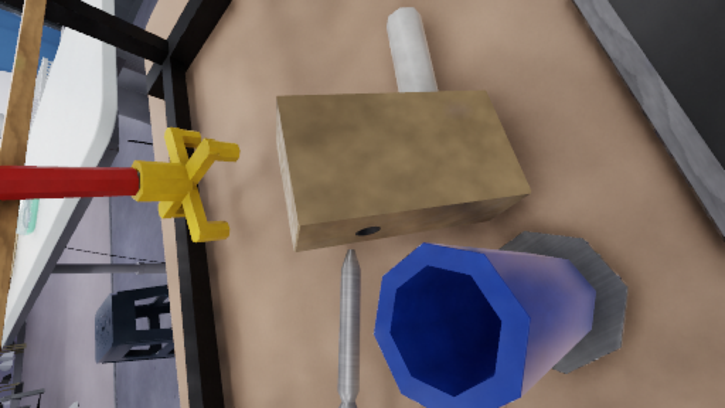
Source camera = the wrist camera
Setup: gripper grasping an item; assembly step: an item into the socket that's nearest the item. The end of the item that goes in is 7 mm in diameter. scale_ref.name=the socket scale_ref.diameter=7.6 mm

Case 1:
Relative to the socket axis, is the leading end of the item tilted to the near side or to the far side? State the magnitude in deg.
Near side, 2°
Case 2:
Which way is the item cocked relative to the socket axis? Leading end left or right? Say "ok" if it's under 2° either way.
Right
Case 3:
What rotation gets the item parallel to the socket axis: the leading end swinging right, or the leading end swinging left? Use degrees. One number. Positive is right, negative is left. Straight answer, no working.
-14
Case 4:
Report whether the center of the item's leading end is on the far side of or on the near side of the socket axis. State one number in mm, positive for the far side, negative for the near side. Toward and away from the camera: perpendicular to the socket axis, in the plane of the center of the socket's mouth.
7
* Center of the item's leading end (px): (351, 249)
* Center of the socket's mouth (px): (368, 231)
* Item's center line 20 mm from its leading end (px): (350, 308)
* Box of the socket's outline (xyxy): [357, 227, 378, 235]
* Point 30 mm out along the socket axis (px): (390, 321)
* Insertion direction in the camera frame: [-0.23, -0.91, 0.36]
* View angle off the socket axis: 74°
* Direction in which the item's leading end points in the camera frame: [0.01, -0.95, 0.32]
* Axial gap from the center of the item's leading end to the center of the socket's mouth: 3 mm
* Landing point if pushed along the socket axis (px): (349, 241)
